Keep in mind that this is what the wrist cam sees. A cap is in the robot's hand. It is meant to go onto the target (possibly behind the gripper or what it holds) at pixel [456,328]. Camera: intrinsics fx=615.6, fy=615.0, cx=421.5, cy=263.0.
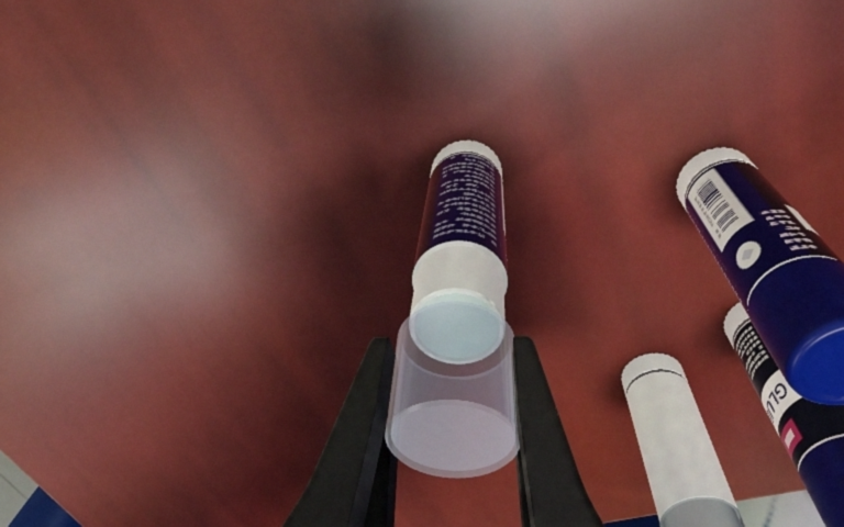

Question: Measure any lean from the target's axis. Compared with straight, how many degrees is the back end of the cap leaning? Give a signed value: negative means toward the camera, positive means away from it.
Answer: +9°
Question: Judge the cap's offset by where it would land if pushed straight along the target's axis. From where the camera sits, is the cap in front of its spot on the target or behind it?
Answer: in front
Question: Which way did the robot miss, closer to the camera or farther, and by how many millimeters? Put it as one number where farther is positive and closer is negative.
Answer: -4.6 mm
